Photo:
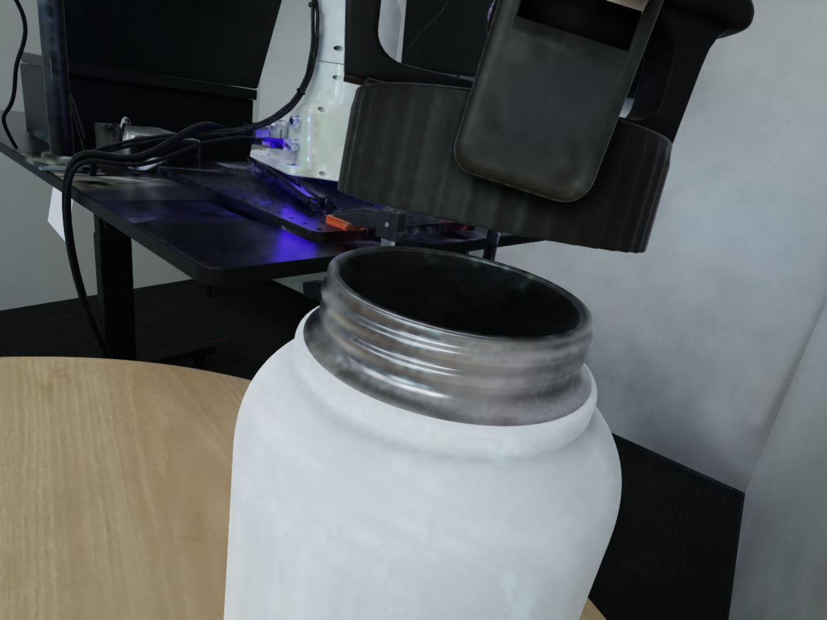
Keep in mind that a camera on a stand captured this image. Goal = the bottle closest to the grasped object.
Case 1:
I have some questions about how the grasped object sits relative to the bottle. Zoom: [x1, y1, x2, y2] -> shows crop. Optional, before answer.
[180, 50, 680, 550]
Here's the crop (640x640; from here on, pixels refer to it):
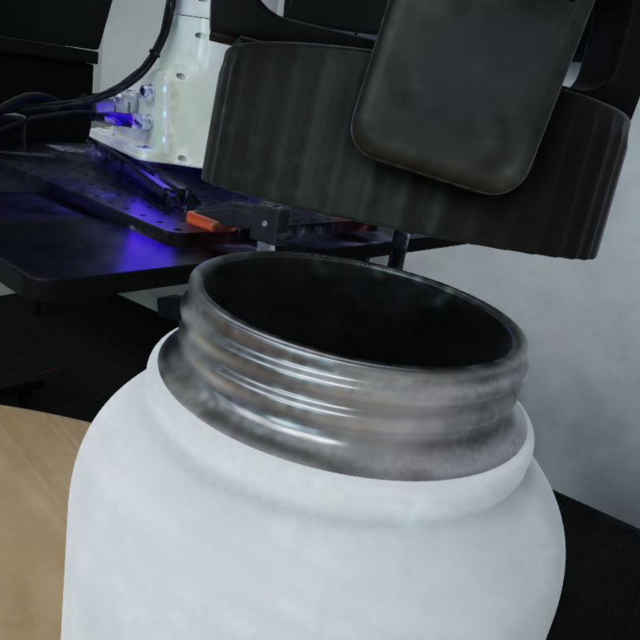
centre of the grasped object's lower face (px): (393, 215)
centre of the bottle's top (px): (359, 298)
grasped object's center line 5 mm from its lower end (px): (399, 187)
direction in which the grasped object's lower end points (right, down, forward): [-0.18, 0.95, 0.25]
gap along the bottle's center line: 13 mm
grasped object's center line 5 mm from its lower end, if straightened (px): (399, 187)
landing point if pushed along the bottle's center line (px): (377, 284)
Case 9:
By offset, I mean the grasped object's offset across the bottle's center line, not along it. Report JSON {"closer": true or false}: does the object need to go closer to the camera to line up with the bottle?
{"closer": true}
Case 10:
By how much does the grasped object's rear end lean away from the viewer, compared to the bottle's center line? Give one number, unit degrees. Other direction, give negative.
6
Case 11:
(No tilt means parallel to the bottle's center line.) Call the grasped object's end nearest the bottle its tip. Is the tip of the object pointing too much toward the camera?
Yes
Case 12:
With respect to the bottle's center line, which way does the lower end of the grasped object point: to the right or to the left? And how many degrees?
0°
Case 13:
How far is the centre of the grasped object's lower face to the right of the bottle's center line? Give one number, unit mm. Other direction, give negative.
3
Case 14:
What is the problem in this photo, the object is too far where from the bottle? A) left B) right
B
